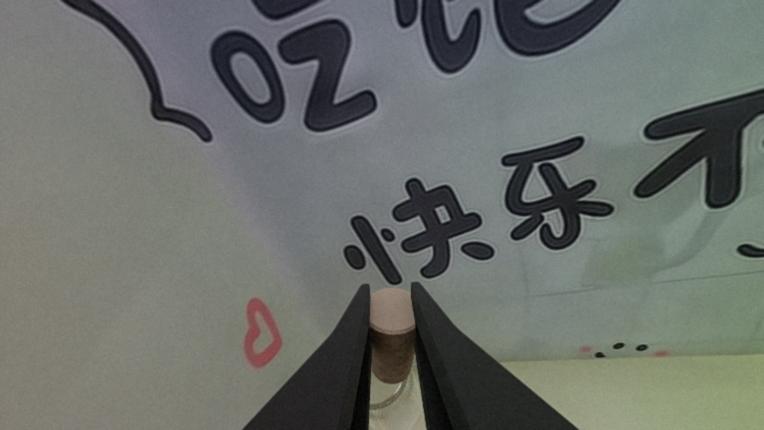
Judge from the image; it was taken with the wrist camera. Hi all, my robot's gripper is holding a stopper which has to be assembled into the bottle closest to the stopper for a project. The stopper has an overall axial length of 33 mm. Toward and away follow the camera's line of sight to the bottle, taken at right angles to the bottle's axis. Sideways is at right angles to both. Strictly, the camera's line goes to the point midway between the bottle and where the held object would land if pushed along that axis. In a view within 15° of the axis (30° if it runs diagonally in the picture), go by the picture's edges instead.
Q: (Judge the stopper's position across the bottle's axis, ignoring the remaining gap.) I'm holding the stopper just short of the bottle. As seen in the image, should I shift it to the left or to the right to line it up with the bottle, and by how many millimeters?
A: To the left, 6.6 mm
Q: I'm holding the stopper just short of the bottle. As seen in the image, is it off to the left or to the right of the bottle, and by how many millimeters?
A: To the right, 6.6 mm
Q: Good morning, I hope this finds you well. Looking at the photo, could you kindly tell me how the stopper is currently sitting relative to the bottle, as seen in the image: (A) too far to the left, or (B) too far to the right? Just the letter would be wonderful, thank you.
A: B
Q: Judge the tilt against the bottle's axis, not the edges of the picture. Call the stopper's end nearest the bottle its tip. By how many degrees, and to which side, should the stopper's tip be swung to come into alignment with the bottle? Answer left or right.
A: 18 degrees, right
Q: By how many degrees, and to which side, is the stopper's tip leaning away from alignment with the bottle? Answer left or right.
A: 18 degrees, left
